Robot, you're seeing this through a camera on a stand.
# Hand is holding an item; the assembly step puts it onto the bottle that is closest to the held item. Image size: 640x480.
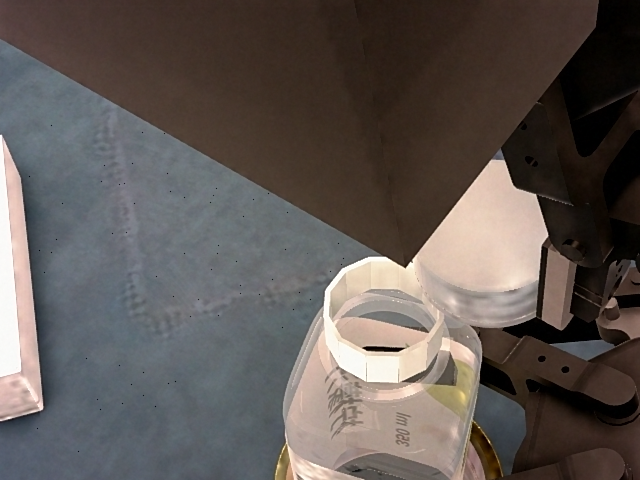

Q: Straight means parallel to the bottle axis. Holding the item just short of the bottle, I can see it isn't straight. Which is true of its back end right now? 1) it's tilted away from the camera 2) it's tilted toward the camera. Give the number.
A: 2
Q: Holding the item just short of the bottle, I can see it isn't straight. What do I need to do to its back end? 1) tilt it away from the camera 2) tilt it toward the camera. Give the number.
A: 1
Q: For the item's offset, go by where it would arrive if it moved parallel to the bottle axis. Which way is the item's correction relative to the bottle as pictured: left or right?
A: Left
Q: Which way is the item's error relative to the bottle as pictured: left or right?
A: Right
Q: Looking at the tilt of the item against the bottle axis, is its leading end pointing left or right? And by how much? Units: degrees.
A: right, 6°
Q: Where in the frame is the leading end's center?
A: [490, 259]
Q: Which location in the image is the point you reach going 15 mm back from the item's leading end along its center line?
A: [490, 228]
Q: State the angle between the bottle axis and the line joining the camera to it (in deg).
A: 34°
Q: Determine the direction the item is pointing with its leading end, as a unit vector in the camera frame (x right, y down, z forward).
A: [0.18, 0.52, 0.83]
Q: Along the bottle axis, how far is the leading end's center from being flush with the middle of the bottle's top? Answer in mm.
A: 20 mm
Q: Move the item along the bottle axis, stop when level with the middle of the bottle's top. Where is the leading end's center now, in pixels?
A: [484, 302]
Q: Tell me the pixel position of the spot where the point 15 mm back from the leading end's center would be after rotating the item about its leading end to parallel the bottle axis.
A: [496, 222]
